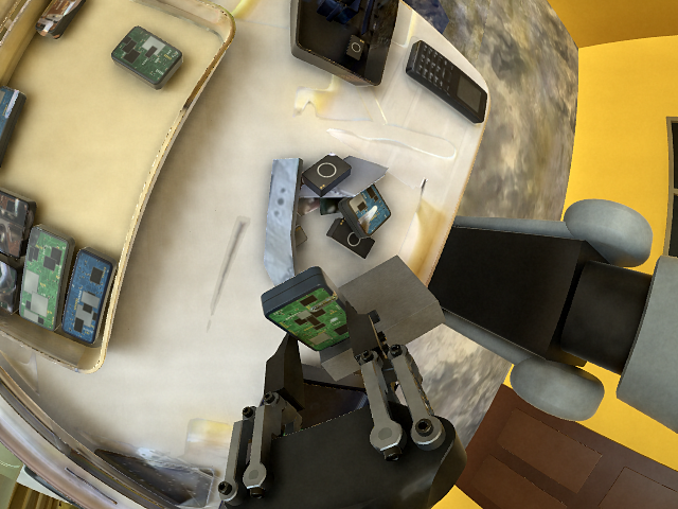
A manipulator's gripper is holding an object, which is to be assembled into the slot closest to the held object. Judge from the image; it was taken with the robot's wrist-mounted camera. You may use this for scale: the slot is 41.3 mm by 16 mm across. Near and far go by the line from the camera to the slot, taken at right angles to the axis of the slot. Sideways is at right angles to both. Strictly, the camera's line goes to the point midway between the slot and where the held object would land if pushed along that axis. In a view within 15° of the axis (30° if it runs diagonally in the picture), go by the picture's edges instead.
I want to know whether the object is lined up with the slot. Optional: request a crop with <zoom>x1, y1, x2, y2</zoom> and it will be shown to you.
<zoom>250, 230, 420, 400</zoom>
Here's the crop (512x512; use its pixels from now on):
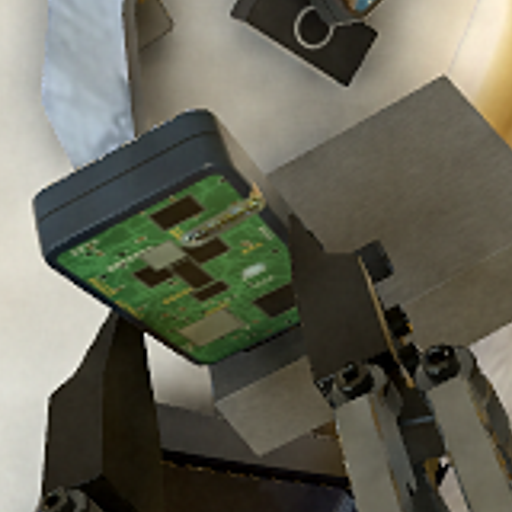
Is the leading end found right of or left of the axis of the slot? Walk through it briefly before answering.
Leading end at [265, 312], slot at [312, 295]
Gap along the axis ≈ 4.0 mm
Pushed straight in, it lands at [273, 323]
Its miss has a component of 48.3 px left
Scale that way ≈ 4.11 px/mm
Offset = 48.3 / 4.11 = 11.8 mm
=> left
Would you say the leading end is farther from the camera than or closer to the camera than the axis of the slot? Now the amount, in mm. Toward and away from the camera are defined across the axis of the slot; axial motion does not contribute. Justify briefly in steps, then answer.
Leading end at [265, 312], slot at [312, 295]
Gap along the axis ≈ 4.0 mm
Pushed straight in, it lands at [273, 323]
Its miss has a component of 0.9 px closer to the camera
Scale that way ≈ 2.42 px/mm
Offset = 0.9 / 2.42 = 0.4 mm
=> closer, 0.4 mm
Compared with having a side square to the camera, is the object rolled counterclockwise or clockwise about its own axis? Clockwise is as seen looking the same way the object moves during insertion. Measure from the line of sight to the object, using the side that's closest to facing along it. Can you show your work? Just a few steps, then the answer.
Across its leading end, its midline runs from [199, 344] to [332, 278]
Square to the camera, that would run from [214, 368] to [315, 256]
So it's rolled about 25° clockwise
=> clockwise
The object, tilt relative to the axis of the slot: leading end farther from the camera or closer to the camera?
farther
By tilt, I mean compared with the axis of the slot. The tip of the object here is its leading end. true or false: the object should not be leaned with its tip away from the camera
true
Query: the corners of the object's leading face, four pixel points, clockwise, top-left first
[191, 319], [322, 253], [344, 303], [208, 370]
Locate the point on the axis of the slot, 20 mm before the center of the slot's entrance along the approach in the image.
[274, 237]
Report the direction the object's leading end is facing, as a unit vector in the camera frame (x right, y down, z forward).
[0.37, 0.54, 0.76]
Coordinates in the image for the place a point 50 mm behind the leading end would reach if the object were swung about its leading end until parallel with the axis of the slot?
[156, 155]
